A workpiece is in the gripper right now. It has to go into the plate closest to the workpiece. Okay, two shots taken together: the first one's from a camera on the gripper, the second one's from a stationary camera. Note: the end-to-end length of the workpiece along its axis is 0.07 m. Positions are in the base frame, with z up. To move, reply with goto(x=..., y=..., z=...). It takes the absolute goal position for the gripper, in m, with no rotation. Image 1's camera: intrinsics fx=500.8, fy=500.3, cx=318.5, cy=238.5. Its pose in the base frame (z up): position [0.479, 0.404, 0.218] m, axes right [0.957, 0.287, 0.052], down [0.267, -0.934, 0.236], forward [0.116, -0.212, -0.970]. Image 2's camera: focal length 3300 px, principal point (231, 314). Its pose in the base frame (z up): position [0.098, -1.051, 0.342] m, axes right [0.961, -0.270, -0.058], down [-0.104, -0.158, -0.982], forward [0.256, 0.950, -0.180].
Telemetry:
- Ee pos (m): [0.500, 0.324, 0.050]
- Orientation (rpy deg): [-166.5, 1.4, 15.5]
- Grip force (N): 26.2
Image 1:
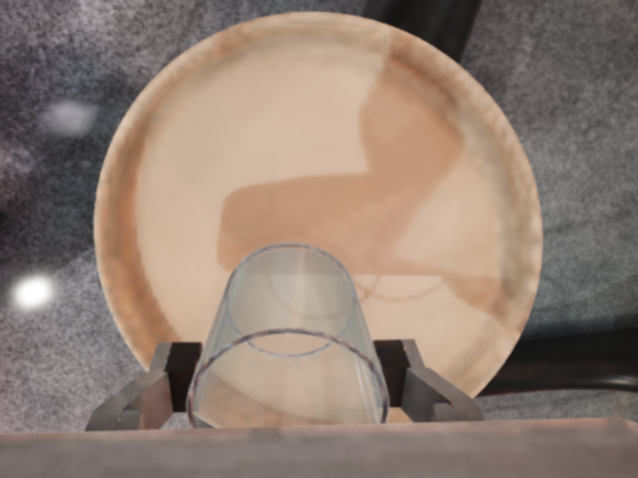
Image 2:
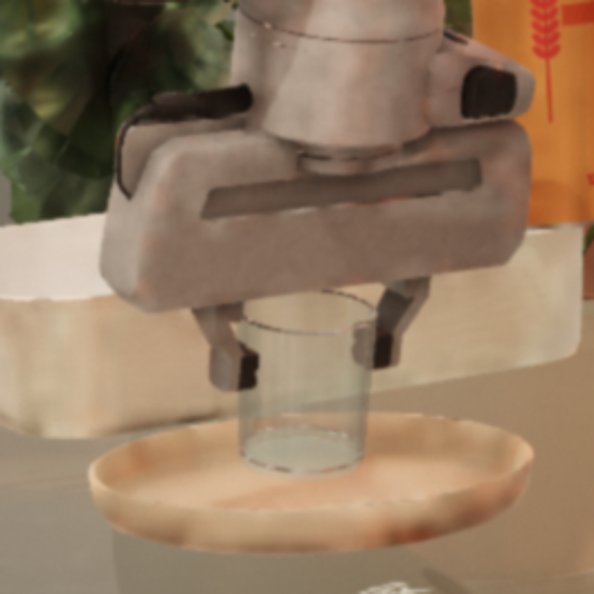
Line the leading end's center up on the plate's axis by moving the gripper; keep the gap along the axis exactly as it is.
goto(x=0.509, y=0.343, z=0.050)
